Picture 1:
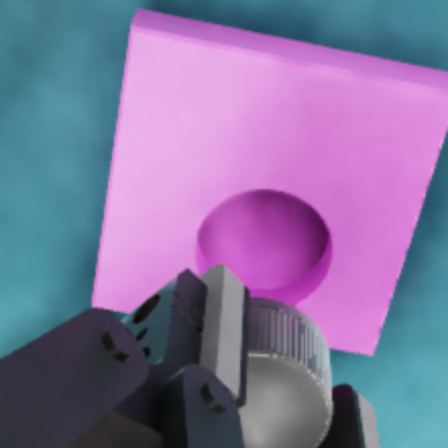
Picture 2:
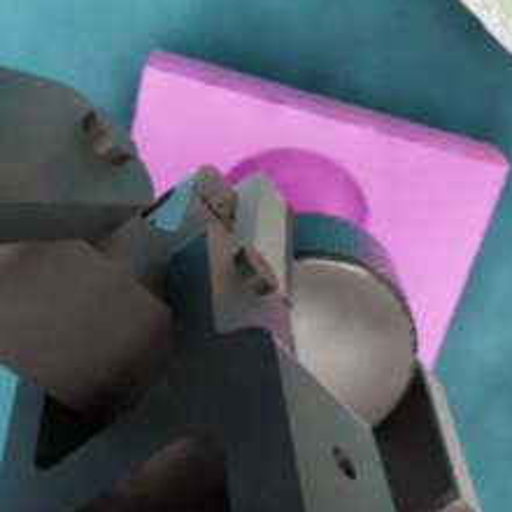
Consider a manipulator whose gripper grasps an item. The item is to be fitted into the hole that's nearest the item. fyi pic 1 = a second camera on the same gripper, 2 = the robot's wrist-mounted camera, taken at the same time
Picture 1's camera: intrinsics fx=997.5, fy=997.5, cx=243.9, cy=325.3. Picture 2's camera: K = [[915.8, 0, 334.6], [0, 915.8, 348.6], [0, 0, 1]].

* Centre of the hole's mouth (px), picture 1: [263, 252]
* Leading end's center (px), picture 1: [252, 360]
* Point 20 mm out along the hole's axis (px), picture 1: [264, 297]
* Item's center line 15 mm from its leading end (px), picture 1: [250, 409]
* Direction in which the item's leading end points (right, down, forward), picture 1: [0.03, -0.57, 0.82]
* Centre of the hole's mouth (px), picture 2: [288, 228]
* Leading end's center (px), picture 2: [305, 306]
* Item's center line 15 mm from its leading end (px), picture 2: [309, 350]
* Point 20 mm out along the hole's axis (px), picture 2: [288, 270]
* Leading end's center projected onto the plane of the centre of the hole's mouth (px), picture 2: [302, 214]
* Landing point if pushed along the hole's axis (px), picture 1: [252, 263]
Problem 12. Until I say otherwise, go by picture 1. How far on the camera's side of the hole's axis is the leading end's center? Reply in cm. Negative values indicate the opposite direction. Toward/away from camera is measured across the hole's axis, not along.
-0.28
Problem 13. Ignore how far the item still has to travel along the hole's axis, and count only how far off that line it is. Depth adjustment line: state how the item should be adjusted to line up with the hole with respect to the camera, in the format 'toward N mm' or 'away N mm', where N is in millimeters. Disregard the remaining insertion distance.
toward 2.8 mm
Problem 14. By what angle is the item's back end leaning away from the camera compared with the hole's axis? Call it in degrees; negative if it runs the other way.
2
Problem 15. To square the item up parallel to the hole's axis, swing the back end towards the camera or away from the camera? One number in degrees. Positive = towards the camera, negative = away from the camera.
2
